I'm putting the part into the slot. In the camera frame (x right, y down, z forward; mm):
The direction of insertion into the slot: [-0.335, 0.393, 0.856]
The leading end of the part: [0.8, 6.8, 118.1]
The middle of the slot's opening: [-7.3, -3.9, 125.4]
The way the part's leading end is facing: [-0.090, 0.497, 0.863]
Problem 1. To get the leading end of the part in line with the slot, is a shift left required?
yes
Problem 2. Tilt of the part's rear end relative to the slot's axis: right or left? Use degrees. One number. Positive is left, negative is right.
14
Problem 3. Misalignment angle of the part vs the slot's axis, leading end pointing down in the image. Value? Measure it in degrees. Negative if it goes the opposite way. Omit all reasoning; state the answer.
5
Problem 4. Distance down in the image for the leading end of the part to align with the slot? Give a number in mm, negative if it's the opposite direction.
-13
